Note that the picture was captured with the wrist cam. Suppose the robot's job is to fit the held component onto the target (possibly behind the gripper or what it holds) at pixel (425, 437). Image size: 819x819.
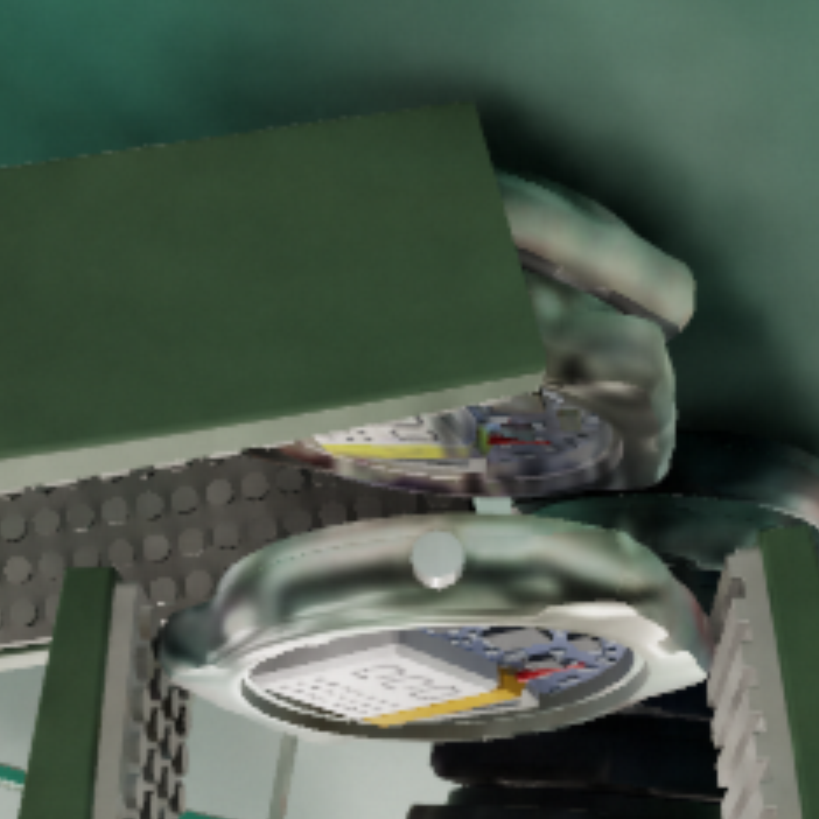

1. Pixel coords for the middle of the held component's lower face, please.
(441, 596)
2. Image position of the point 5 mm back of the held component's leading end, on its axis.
(443, 645)
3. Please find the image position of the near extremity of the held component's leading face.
(451, 505)
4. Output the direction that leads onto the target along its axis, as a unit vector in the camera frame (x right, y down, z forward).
[0.15, -0.85, 0.50]
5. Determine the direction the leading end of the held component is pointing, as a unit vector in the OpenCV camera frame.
[-0.01, -0.78, 0.63]
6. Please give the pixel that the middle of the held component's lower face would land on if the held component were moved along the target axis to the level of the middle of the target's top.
(461, 455)
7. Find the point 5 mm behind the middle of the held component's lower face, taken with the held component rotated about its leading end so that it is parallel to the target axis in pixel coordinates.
(434, 646)
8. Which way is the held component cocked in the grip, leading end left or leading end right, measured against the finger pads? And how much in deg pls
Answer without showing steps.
0 degrees
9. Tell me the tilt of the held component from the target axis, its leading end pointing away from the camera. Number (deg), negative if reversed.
9
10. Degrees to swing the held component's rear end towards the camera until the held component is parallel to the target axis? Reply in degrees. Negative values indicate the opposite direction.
-9
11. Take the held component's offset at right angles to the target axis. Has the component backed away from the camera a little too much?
Yes
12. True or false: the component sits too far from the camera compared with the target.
True
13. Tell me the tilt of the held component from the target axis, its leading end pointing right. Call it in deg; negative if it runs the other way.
-9
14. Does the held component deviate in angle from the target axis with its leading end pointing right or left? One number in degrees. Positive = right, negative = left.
-9
